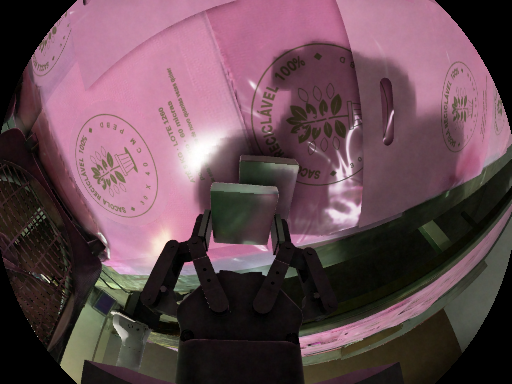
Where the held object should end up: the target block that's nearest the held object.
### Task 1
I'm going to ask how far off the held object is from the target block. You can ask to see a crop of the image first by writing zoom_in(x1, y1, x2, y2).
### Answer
zoom_in(120, 100, 320, 300)
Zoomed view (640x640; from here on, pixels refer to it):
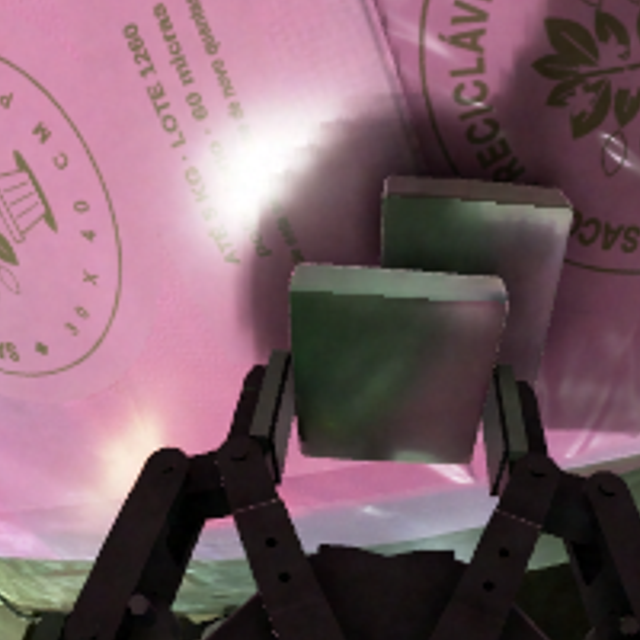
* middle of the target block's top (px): [466, 319]
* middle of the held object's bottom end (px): [392, 361]
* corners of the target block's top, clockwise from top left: [383, 194], [576, 209], [529, 414], [374, 407]
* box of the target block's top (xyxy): [374, 194, 576, 414]
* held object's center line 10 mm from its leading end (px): [391, 383]
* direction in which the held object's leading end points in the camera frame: [-0.03, -0.58, 0.81]
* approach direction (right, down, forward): [-0.02, -0.52, 0.85]
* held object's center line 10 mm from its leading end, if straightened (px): [390, 381]
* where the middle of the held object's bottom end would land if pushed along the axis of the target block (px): [392, 350]

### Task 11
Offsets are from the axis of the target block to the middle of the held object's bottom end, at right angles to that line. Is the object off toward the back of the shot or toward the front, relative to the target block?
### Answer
Toward the back

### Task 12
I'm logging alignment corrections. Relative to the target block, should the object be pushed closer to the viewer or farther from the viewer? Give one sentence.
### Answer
It should be pushed closer to the viewer.

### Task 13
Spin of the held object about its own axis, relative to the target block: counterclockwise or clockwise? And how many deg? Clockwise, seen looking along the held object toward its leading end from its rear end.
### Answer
clockwise, 1°

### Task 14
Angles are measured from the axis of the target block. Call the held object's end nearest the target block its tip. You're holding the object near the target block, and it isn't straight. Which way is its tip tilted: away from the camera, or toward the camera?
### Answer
toward

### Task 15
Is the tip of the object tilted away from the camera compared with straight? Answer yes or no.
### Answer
no
